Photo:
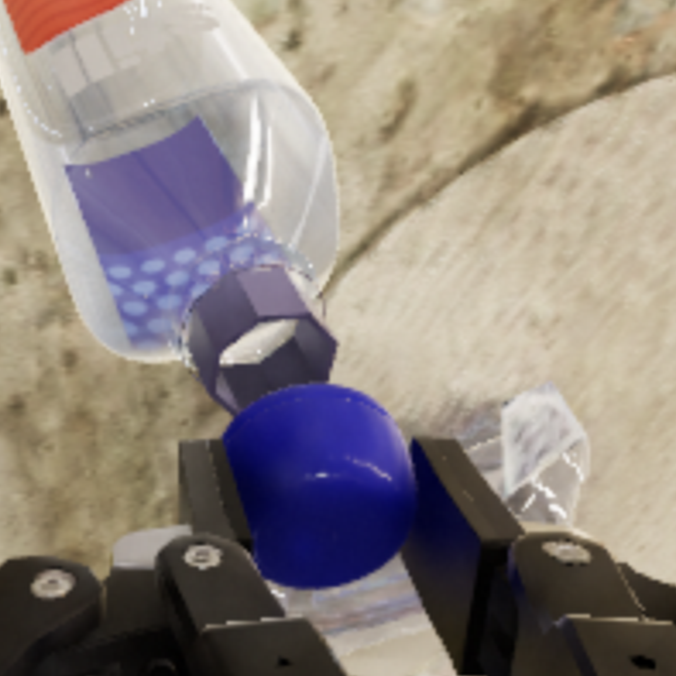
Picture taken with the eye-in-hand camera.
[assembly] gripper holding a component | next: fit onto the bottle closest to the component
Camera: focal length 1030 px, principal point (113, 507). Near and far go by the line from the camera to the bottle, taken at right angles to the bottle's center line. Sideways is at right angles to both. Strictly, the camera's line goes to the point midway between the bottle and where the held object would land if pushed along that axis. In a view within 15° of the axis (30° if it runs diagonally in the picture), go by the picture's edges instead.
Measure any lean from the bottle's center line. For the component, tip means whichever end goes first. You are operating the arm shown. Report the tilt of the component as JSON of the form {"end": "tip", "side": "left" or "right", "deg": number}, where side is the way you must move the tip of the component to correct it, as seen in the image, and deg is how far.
{"end": "tip", "side": "left", "deg": 10}
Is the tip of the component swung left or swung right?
It's swung right.
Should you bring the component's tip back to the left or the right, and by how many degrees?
The left, 10°
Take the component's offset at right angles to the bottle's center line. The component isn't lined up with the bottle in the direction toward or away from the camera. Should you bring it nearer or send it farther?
Farther
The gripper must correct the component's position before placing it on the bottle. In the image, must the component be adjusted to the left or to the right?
To the right
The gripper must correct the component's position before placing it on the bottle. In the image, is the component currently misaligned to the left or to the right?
To the left
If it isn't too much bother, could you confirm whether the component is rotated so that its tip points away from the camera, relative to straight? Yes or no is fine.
Yes
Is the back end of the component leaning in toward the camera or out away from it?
toward
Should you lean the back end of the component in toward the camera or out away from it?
away
